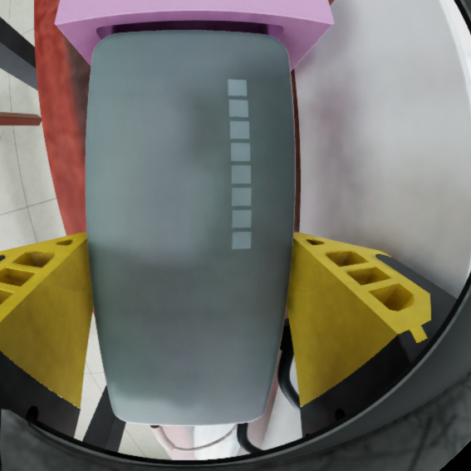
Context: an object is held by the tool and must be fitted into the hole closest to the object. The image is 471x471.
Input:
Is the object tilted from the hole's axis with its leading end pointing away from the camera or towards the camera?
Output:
towards

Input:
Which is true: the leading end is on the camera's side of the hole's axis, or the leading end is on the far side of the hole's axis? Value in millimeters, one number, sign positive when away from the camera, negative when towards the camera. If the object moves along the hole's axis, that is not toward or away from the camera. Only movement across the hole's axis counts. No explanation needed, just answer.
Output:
-1.7

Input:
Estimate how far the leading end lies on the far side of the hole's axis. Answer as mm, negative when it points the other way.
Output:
-1.7

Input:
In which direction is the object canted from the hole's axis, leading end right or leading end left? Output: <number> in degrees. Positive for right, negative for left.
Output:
1
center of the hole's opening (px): [190, 37]
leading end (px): [190, 42]
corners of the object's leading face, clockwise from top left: [103, 31], [277, 33], [262, 57], [118, 57]
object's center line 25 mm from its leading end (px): [190, 103]
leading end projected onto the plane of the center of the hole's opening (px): [190, 34]
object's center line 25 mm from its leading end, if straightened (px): [191, 102]
